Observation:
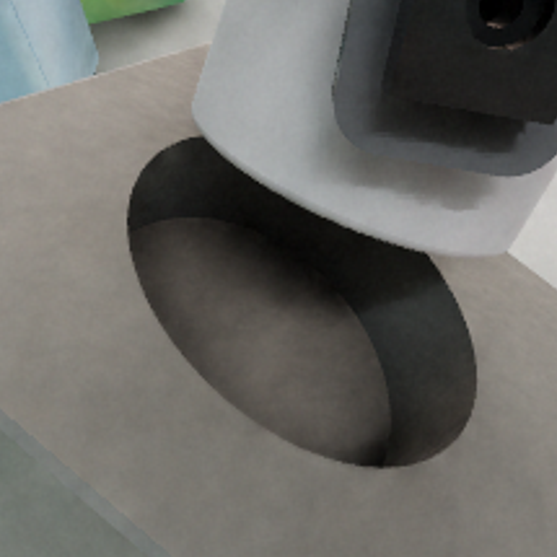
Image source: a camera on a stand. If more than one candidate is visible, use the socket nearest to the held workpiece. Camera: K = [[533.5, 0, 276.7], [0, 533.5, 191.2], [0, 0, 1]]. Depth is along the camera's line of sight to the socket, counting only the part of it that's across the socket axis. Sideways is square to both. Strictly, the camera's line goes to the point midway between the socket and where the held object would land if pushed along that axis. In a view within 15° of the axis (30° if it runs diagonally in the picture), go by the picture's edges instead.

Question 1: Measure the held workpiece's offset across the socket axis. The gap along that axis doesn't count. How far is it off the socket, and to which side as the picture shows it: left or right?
6 mm to the left

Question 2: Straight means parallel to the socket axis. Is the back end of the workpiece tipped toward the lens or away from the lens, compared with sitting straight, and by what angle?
Away from the lens, 9.3°

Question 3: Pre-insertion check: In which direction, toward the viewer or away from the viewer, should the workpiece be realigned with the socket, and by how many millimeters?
Toward the viewer, 13 mm

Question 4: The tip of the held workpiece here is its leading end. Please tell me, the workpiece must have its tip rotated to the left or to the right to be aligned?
To the left.
